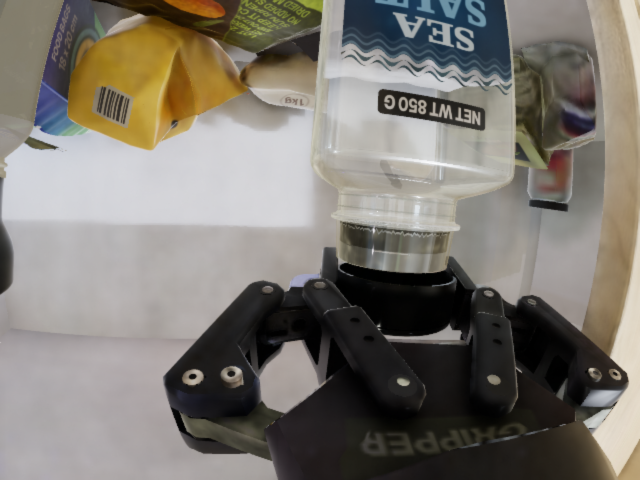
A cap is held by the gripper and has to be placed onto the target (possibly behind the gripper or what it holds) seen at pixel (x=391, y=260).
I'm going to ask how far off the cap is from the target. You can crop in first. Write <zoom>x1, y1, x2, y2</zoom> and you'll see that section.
<zoom>260, 160, 510, 410</zoom>
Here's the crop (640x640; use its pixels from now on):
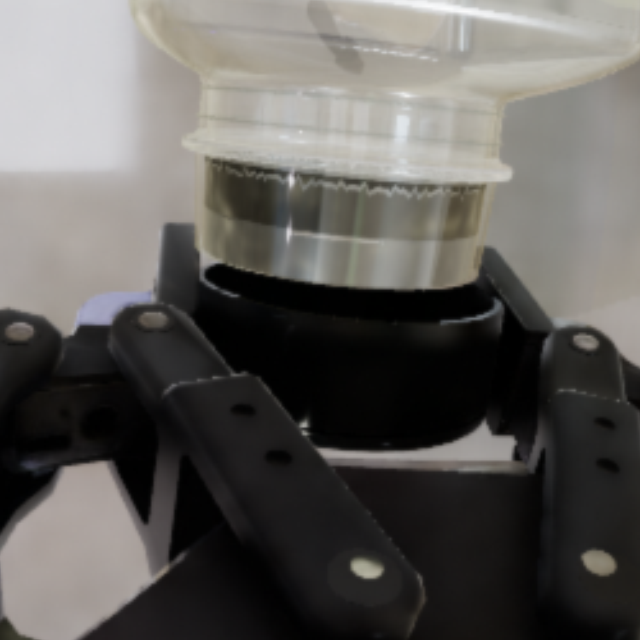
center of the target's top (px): [336, 256]
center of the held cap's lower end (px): [349, 284]
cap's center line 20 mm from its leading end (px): [336, 393]
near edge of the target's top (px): [331, 286]
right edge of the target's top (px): [478, 272]
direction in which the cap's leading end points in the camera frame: [0.07, -0.99, -0.12]
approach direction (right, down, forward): [0.07, -0.99, -0.13]
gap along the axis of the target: 5.2 mm
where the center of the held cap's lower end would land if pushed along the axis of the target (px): [353, 255]
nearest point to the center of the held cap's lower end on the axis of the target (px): [333, 286]
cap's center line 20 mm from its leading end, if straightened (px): [335, 392]
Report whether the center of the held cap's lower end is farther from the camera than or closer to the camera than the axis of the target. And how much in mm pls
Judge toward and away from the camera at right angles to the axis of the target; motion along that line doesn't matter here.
Hard to tell from this view: somewhere between 2.0 mm closer and 9.0 mm farther. I'd look again from closer, or from another side.
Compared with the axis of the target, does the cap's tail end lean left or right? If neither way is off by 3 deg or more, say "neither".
neither
